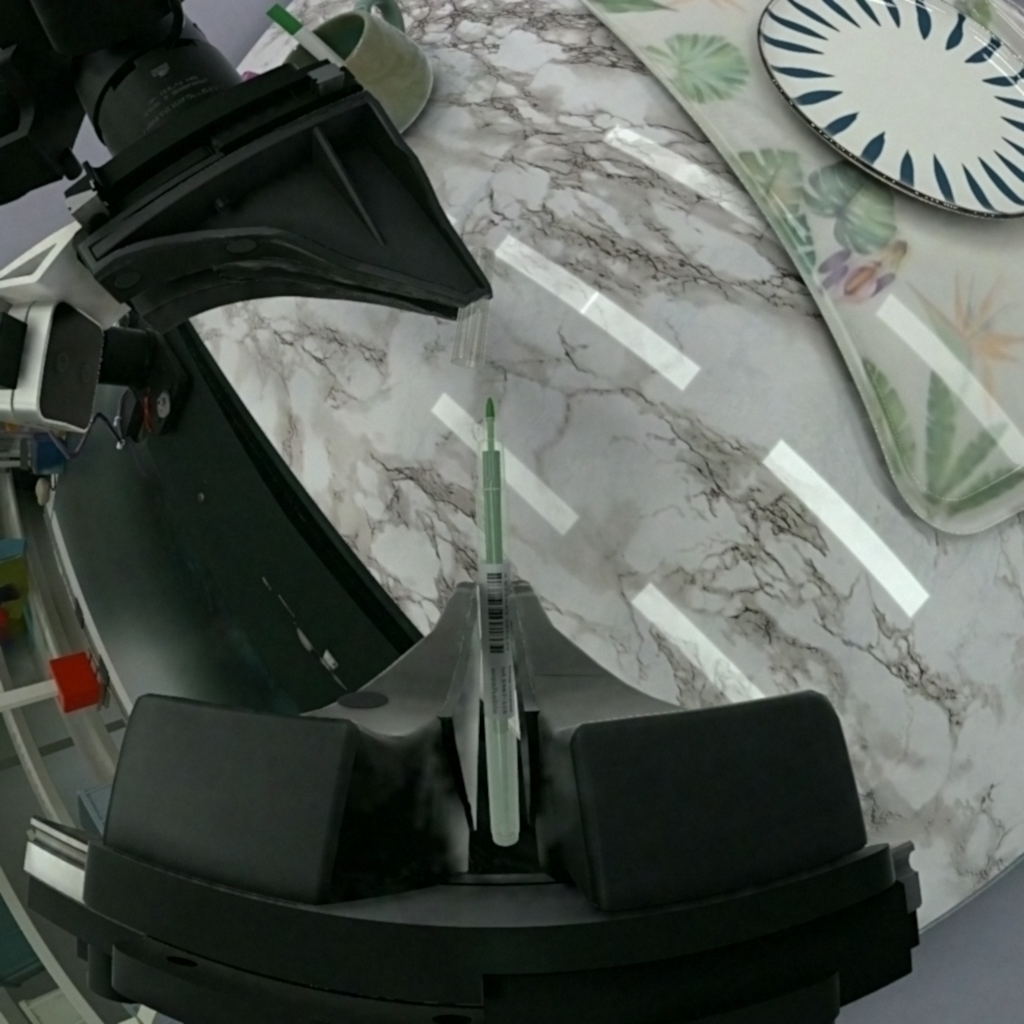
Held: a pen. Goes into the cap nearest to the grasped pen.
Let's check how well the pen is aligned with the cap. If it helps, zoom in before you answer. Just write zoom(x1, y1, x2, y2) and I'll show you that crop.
zoom(420, 290, 580, 450)
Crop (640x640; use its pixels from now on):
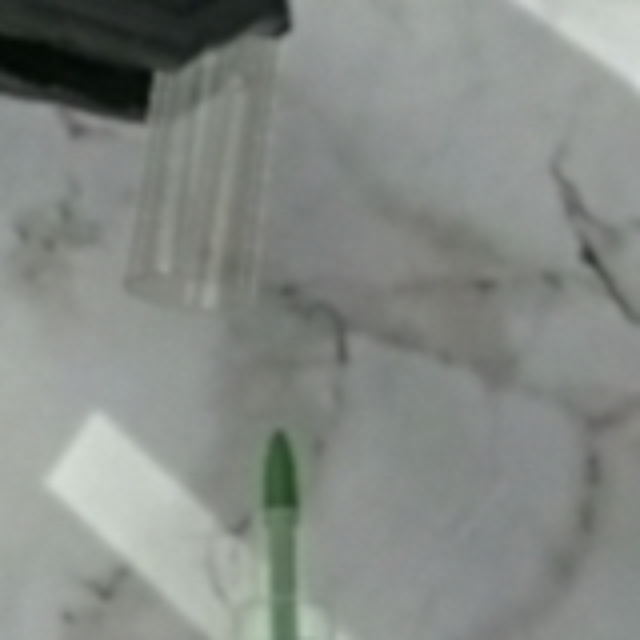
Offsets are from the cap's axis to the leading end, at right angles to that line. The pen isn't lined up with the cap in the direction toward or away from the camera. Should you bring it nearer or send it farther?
Farther
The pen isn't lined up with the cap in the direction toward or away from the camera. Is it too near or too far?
Too near
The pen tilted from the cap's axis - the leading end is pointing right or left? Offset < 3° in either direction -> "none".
left
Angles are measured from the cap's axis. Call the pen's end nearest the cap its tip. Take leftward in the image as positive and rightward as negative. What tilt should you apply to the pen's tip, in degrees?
-8°
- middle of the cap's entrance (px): (187, 293)
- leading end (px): (278, 428)
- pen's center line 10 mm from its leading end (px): (282, 563)
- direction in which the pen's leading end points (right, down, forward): [-0.03, -1.00, -0.06]
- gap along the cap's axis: 12 mm
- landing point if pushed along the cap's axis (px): (297, 268)
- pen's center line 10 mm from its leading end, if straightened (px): (263, 561)
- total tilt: 8°
